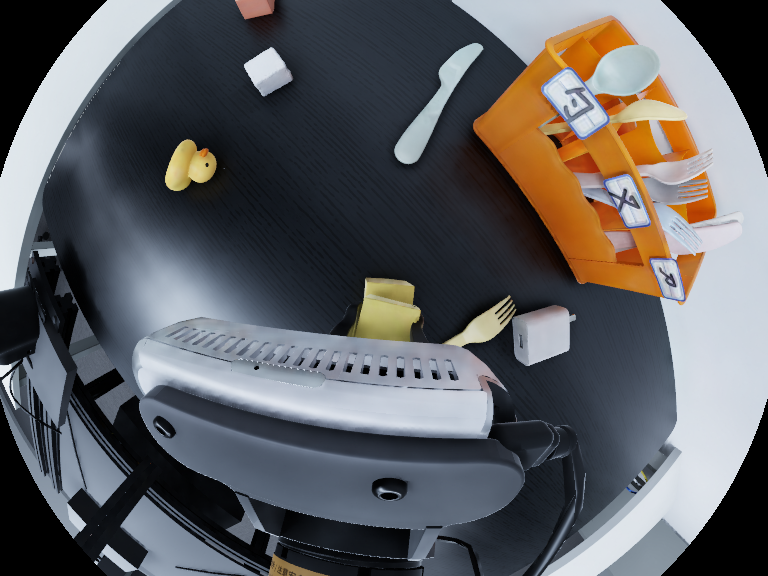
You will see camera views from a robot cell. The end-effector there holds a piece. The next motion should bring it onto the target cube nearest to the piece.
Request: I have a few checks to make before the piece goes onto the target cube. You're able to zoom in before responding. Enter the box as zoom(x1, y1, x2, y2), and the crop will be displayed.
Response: zoom(310, 240, 450, 380)
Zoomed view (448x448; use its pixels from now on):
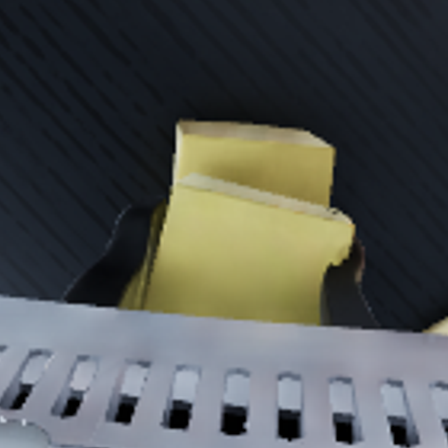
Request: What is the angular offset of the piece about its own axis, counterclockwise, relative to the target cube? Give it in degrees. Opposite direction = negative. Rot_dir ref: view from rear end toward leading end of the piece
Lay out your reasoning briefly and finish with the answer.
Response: Across its leading end, its midline runs from [172, 245] to [325, 284]
Matched to the target cube, that would run from [170, 256] to [327, 273]
So it's rolled about 8° clockwise
Answer: -8
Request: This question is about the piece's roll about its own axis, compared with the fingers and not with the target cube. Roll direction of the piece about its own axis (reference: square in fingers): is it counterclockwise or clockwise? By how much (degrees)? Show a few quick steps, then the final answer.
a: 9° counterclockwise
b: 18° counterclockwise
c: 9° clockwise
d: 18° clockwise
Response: Across its leading end, its midline runs from [172, 245] to [325, 284]
Square in the fingers, that would run from [170, 257] to [327, 272]
So it's rolled about 9° clockwise
Answer: c
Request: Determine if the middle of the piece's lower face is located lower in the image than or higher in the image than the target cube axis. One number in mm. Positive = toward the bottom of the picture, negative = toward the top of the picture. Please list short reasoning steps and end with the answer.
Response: Leading end at [248, 265], target cube at [251, 217]
Gap along the axis ≈ 4.7 mm
Pushed straight on, it lands at [247, 259]
Its miss has a component of 42.6 px toward the bottom of the picture
Scale that way ≈ 4.4 px/mm
Offset = 42.6 / 4.4 = 9.7 mm
Answer: 9.7
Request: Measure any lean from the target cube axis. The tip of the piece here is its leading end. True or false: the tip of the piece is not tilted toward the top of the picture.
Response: True
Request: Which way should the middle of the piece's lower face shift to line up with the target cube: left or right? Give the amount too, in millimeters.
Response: right, 0.8 mm
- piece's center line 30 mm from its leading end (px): [246, 291]
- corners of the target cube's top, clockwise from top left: [181, 132], [337, 148], [317, 297], [166, 284]
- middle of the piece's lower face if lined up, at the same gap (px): [252, 221]
